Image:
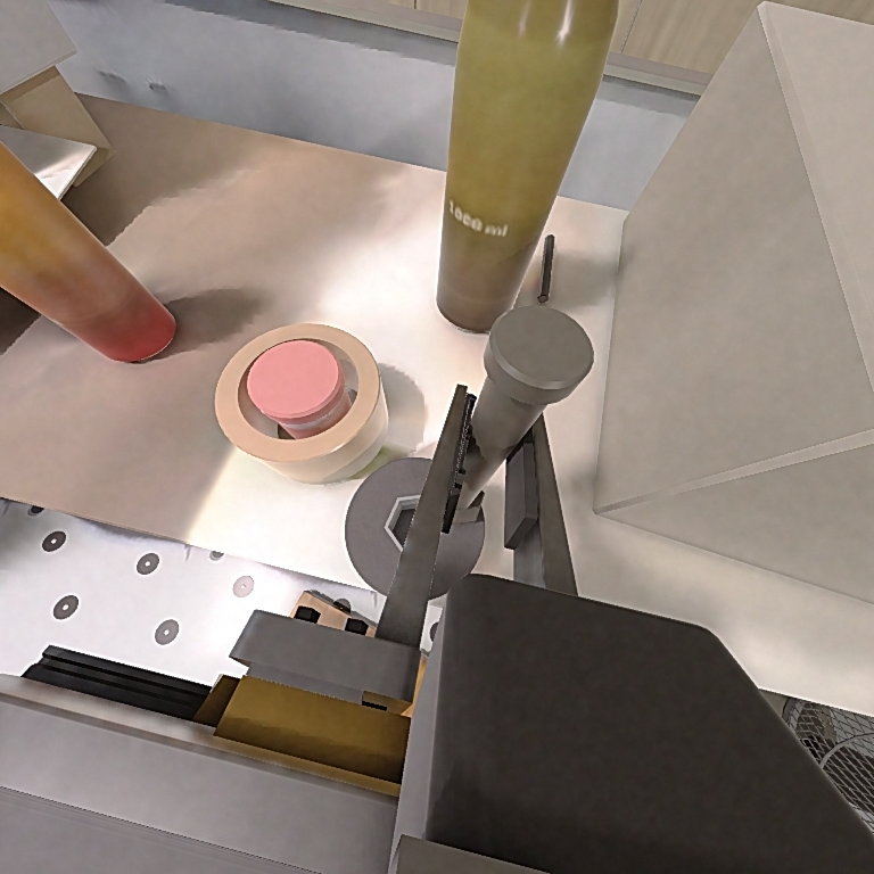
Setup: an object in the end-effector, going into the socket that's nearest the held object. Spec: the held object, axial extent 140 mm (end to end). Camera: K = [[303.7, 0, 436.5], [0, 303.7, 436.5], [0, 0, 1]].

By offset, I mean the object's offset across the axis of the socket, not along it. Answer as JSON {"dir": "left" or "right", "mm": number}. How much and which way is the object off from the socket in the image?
{"dir": "right", "mm": 24.7}

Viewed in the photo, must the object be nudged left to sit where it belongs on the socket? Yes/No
Yes

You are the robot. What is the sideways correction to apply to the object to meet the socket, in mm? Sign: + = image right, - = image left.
-24.7 mm

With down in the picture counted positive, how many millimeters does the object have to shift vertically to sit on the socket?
13.2 mm

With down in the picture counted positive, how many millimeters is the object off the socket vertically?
-13.2 mm

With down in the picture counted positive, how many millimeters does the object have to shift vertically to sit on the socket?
13.2 mm
